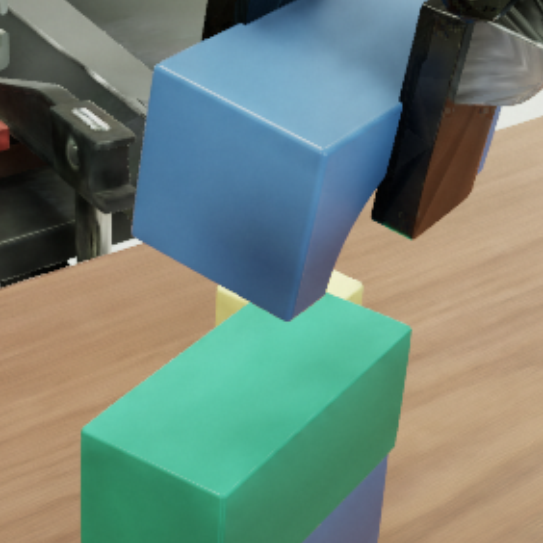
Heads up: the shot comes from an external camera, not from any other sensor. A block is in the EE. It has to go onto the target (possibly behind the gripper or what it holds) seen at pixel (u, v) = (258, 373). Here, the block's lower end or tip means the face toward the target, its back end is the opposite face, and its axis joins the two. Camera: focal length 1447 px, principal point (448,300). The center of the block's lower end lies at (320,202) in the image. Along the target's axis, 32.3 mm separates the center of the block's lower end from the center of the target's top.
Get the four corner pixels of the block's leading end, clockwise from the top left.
(128,237), (345,104), (483,173), (287,327)
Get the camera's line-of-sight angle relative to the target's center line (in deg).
54
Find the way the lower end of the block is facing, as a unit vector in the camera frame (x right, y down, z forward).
[-0.23, 0.78, 0.58]
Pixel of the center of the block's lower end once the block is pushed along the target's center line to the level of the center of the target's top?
(305,366)
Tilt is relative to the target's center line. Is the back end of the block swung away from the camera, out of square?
No
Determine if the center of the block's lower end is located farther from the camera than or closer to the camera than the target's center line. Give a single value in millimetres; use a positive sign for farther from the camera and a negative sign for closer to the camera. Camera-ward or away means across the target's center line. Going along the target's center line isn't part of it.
+3.1
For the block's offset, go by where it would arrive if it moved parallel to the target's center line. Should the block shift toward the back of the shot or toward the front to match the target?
Toward the front
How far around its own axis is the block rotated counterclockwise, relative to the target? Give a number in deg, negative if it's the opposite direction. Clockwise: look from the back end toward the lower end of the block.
-1
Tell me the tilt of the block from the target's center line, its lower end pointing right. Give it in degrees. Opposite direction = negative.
-6
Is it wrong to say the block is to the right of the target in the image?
No
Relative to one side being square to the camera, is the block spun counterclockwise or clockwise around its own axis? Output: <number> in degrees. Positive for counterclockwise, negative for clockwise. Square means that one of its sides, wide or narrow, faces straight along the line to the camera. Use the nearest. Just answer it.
-27
